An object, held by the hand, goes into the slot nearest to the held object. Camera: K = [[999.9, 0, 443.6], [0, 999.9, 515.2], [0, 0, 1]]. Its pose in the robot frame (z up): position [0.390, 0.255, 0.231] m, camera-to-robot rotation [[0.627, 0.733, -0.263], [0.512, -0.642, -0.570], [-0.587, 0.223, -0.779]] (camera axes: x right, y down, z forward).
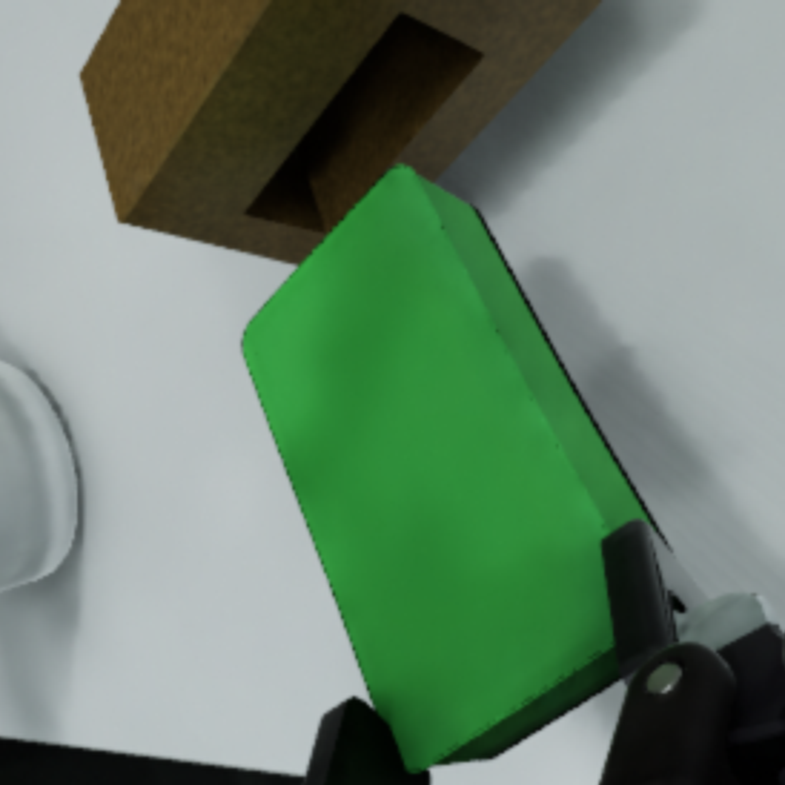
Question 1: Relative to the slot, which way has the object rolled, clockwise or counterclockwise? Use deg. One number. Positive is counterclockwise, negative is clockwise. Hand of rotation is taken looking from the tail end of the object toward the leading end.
-8
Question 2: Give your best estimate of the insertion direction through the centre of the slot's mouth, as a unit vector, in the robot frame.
[-0.94, 0.21, -0.28]
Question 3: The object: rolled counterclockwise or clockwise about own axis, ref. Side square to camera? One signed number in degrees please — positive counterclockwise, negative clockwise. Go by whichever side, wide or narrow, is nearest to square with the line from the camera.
30
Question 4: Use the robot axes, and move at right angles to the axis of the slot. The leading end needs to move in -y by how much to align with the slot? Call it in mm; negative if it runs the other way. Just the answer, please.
-17
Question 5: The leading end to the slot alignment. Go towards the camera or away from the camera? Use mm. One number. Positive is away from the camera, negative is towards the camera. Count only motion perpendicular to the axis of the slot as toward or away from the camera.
-13
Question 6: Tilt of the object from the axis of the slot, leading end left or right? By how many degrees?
left, 4 degrees
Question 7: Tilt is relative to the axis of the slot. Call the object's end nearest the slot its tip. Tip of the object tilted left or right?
Left
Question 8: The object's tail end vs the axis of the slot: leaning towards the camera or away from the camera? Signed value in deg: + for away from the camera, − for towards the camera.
-6
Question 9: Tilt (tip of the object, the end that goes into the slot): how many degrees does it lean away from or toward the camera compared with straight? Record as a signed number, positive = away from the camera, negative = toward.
6°
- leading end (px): (349, 264)
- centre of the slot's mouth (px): (358, 138)
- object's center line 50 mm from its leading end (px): (436, 452)
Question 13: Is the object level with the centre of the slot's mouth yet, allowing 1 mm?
no
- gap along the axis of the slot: 19 mm
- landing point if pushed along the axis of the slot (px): (325, 196)
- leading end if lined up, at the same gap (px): (385, 208)
